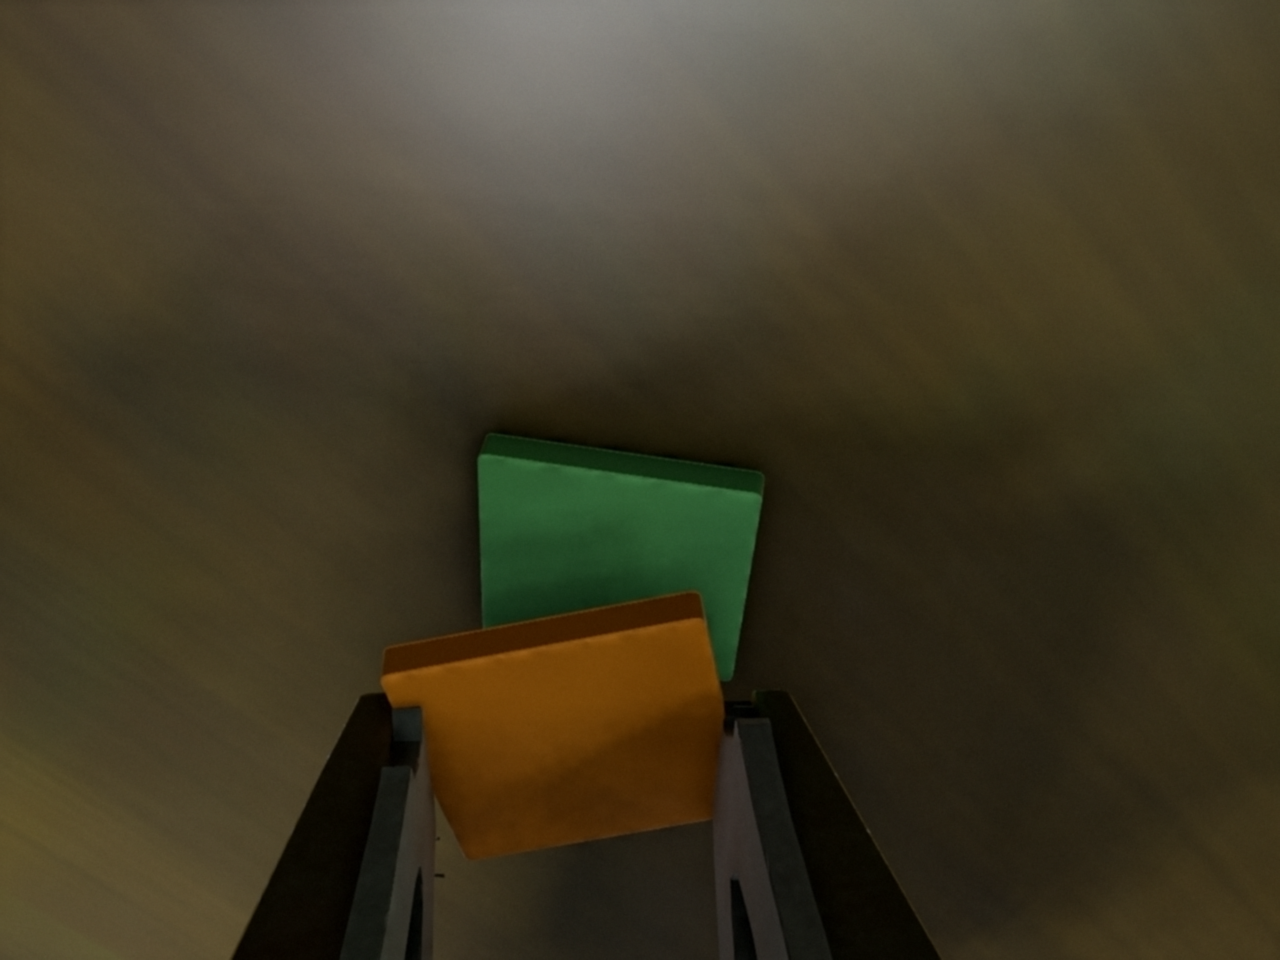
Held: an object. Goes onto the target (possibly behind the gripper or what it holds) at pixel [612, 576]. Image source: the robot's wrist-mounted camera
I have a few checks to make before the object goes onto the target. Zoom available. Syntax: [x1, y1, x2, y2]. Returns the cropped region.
[170, 380, 750, 960]
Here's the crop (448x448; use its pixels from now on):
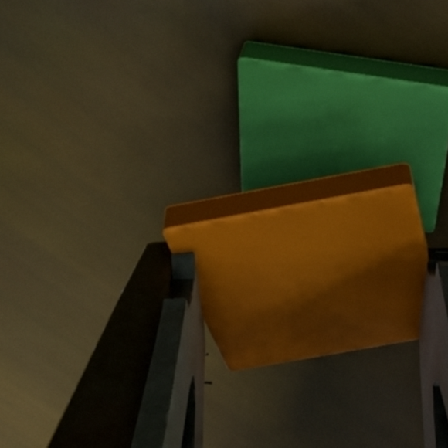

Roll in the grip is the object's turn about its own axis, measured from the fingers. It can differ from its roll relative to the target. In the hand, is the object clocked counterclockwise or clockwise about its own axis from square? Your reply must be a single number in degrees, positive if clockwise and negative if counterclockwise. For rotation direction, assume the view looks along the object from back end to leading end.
-13

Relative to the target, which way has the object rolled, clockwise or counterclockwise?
counterclockwise

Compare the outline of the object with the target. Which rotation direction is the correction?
Clockwise

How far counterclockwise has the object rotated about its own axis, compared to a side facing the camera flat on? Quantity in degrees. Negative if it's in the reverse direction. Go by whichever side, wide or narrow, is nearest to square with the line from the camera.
11

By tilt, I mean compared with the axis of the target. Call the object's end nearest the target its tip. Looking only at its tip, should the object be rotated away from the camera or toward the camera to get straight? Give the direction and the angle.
Toward the camera, 4°

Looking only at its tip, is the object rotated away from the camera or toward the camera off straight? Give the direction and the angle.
Away from the camera, 4°

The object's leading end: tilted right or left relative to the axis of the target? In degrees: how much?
left, 12°

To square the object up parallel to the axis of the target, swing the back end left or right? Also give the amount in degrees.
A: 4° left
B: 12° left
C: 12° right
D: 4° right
B
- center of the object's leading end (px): (311, 261)
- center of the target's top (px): (341, 151)
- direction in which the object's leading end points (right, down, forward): [-0.08, -0.64, 0.76]
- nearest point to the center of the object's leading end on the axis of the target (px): (315, 263)
